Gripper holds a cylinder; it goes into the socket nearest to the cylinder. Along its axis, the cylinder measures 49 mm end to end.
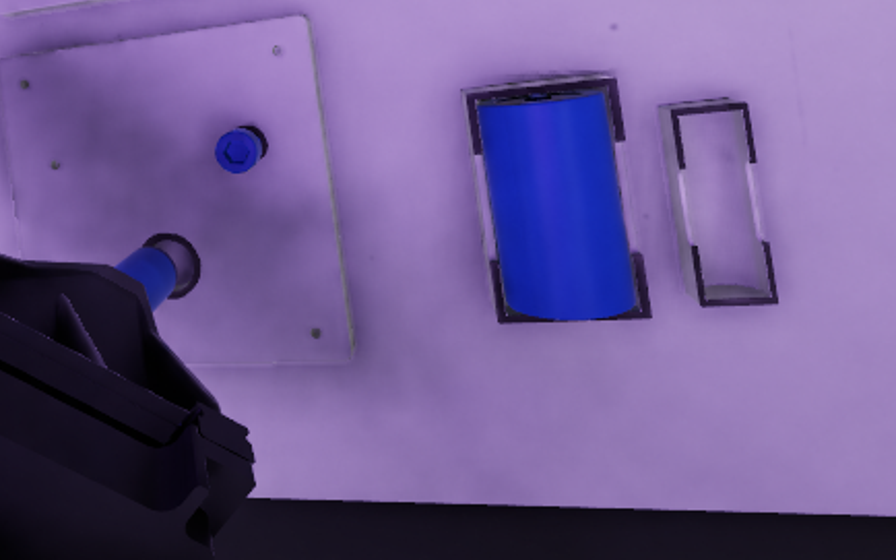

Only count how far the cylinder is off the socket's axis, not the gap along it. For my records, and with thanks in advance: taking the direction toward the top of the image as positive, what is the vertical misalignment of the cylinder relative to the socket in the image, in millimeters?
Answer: +7.1 mm
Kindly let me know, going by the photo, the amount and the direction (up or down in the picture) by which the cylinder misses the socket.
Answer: Up, 7.1 mm
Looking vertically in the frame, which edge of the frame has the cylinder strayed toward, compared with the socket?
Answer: The top edge
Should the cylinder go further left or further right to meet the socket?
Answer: left
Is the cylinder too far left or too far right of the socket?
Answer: right
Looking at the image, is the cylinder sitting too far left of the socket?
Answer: No
